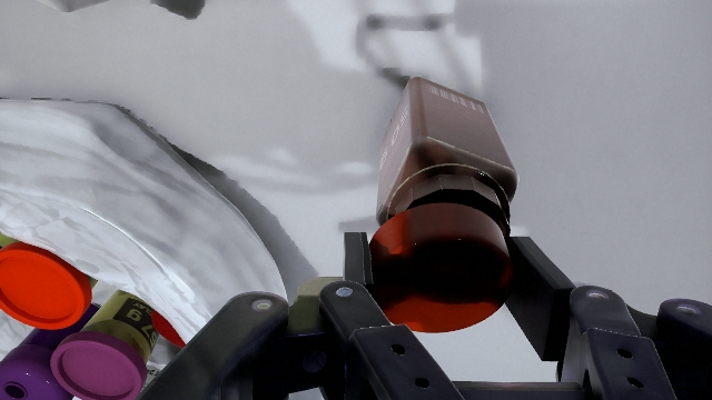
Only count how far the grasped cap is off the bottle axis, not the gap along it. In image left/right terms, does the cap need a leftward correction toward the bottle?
No
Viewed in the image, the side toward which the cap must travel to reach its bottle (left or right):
Right
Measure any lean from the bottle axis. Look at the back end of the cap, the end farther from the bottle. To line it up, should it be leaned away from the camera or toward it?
Toward it
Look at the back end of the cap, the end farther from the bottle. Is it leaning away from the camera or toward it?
Away
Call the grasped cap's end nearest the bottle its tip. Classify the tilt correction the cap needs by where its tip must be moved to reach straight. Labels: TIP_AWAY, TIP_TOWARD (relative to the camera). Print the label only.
TIP_AWAY
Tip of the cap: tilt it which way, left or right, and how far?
3° to the right
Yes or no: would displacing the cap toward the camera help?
Yes
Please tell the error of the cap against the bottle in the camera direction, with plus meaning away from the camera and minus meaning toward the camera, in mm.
+1.0 mm
